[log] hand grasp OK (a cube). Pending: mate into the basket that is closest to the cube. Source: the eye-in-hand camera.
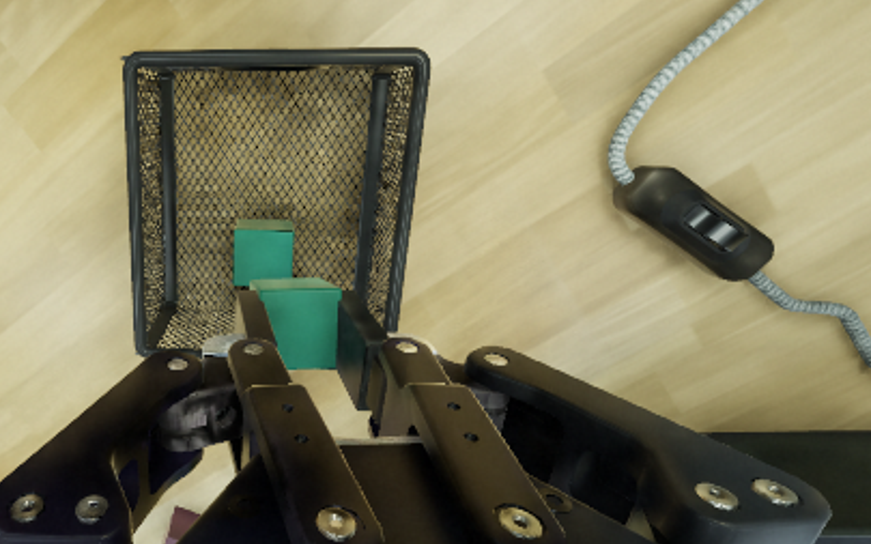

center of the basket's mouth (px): x=264, y=223
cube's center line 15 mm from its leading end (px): x=292, y=323
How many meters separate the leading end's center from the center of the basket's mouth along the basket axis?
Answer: Can't tell exactly when looking along the axis: probably 0.0060 to 0.0260 m. A look from the side would settle it.
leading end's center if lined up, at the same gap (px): x=264, y=229
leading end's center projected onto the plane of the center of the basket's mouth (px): x=283, y=304
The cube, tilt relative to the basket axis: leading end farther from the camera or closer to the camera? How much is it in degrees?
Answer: 9 degrees farther
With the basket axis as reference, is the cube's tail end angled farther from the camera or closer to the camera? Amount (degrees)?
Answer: 9 degrees closer
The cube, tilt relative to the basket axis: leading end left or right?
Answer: left
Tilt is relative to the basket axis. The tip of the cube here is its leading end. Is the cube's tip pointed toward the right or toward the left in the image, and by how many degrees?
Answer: Toward the left, 9°
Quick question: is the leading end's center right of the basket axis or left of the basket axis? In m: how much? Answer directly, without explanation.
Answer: 0.0071 m right
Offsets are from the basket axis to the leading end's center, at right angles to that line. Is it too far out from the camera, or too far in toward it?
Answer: Too far out from the camera, 30.5 mm.
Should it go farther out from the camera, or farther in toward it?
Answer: Farther in toward the camera, 30.5 mm.
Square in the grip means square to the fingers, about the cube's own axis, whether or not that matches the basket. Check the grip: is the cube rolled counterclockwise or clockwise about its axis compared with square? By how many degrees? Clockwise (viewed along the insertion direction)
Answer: 0 degrees
